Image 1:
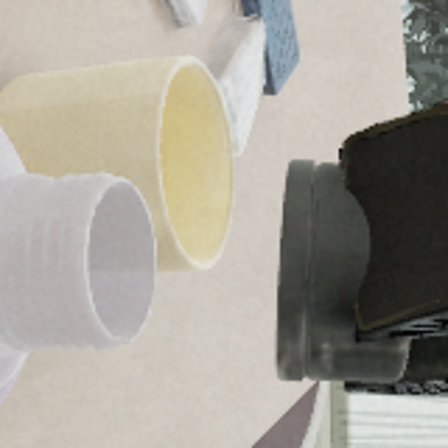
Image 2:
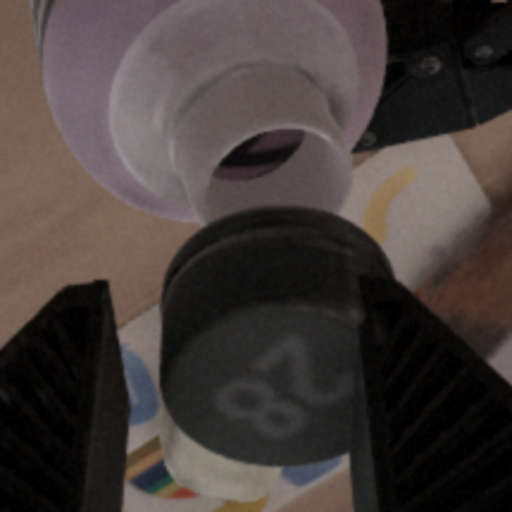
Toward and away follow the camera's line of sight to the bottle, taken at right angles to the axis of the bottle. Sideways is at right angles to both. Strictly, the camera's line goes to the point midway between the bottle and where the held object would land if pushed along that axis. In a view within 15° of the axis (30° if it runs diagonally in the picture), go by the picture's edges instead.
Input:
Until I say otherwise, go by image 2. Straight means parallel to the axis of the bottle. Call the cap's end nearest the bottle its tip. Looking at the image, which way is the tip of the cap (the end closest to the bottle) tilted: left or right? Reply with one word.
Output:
right
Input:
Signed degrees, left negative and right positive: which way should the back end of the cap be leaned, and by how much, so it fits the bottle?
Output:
+13.1°
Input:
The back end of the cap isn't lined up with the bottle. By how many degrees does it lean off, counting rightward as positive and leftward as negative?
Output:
-13.1°
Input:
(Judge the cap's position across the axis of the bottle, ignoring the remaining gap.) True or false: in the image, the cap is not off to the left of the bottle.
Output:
False
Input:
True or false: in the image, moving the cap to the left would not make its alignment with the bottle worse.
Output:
False
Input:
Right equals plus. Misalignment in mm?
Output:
-5.6 mm
